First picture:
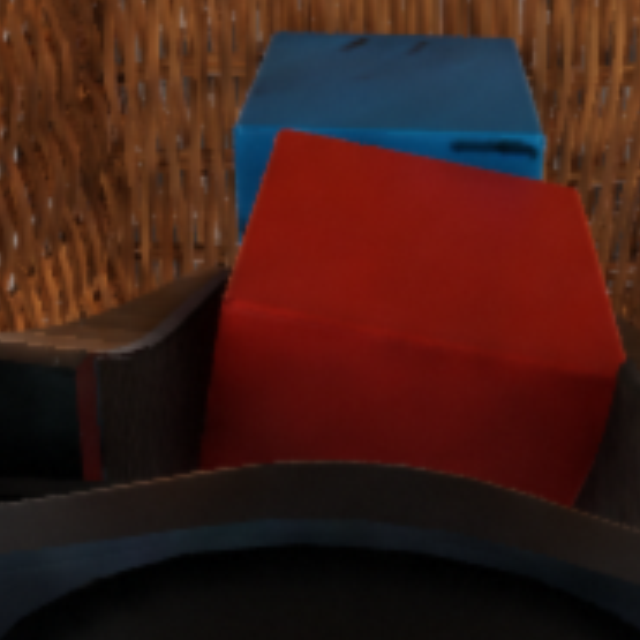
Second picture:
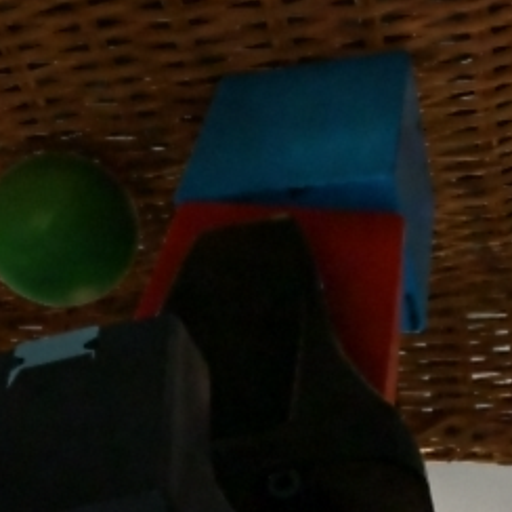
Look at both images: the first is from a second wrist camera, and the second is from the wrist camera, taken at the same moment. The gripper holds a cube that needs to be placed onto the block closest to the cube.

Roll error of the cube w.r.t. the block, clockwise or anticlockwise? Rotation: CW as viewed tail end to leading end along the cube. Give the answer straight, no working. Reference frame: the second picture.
clockwise
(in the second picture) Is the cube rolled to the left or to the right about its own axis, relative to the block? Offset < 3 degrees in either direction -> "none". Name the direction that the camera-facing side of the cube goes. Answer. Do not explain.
right
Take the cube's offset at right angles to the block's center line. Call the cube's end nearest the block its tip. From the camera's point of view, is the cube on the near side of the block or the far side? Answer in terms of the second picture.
The far side.
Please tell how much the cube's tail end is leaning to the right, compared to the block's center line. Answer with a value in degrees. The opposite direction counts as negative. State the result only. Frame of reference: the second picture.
0
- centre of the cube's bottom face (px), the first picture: (398, 284)
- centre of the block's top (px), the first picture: (385, 266)
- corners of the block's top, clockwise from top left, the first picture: (230, 126), (548, 135), (518, 386), (245, 376)
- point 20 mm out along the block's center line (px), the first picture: (381, 336)
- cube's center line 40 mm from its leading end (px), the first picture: (389, 445)
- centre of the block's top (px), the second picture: (306, 271)
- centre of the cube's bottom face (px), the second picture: (297, 283)
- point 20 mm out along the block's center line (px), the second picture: (292, 336)
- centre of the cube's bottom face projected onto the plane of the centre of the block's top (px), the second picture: (298, 278)
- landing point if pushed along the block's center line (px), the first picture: (398, 279)
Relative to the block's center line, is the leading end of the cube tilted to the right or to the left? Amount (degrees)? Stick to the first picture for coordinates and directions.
0 degrees
